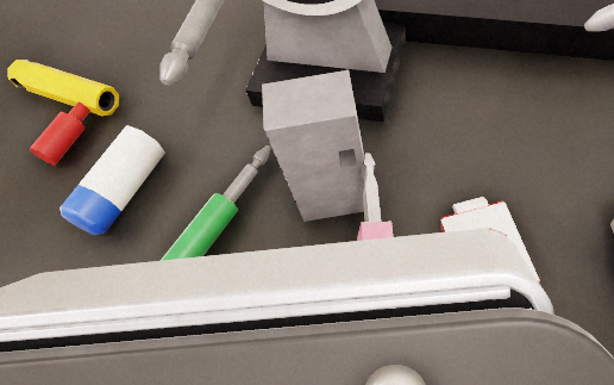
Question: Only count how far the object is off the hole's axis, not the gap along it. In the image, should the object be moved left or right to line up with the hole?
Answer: Left

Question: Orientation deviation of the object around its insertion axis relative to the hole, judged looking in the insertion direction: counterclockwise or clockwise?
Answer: clockwise

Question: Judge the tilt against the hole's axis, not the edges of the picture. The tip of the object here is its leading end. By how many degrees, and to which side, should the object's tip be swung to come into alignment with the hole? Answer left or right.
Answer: 3 degrees, left

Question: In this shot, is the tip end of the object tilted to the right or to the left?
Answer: It's tilted to the right.

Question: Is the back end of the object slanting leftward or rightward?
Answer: It slants leftward.

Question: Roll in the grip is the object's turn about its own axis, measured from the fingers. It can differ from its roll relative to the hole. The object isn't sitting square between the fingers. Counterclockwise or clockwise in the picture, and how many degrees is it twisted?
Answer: Clockwise, 14°

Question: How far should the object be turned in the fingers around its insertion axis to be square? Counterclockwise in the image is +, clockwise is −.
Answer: 14°

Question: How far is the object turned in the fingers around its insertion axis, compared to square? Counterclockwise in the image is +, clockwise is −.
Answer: -14°
